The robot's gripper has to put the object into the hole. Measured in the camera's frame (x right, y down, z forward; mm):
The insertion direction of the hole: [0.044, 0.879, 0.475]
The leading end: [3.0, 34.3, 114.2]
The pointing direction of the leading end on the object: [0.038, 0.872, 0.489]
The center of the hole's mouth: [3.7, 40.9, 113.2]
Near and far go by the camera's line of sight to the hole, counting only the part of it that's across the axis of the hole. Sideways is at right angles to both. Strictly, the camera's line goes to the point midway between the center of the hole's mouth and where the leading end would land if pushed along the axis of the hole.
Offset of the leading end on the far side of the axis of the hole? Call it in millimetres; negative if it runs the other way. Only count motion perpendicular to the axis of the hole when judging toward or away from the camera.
4
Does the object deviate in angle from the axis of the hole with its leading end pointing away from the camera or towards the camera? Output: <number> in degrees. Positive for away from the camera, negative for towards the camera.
1
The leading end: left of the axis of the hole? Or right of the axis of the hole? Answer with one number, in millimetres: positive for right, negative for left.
0
